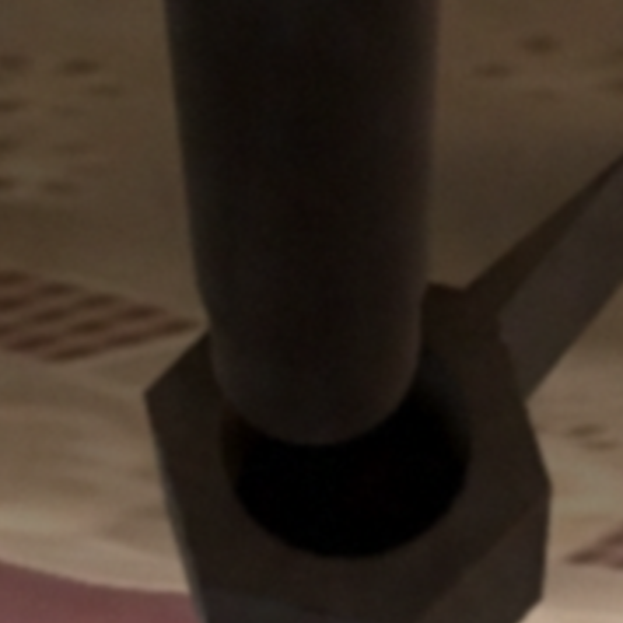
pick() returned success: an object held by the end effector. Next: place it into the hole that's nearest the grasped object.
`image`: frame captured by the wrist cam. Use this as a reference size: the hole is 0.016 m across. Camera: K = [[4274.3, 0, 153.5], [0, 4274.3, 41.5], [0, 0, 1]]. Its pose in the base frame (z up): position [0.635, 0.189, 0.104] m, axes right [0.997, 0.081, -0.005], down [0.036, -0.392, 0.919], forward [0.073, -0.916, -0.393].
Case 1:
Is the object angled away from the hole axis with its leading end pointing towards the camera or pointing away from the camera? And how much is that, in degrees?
away, 1 degree

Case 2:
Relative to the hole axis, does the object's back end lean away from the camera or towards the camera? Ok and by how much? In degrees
towards, 1 degree

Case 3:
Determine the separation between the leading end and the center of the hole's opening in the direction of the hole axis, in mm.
9.7 mm

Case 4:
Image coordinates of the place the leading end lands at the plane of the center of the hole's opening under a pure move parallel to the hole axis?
[318, 398]

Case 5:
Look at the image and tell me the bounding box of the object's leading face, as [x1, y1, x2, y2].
[211, 250, 418, 448]

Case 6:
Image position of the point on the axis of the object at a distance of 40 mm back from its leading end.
[305, 113]

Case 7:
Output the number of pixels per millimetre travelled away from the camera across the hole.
15.0

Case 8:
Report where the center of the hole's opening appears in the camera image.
[346, 435]

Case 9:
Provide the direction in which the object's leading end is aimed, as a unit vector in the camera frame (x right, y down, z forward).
[0.05, 0.38, 0.92]

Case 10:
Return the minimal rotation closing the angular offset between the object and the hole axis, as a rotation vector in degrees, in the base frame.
[-1, 0, 1]

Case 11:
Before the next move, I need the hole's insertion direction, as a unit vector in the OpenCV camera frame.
[0.06, 0.39, 0.92]

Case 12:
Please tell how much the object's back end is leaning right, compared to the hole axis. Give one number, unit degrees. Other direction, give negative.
1

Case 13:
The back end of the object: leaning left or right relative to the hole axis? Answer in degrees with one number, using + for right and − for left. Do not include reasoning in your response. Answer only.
1

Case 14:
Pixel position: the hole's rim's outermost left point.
[219, 444]

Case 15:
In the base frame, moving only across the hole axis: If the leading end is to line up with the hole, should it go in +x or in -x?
+x

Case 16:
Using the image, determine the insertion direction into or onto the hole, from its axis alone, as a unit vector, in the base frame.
[0.14, -0.99, 0.00]

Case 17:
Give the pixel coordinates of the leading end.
[314, 348]

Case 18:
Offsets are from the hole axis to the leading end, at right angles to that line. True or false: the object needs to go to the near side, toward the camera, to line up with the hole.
True

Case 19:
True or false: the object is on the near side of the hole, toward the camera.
False

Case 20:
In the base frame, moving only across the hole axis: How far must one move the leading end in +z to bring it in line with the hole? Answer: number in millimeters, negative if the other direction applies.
2.5
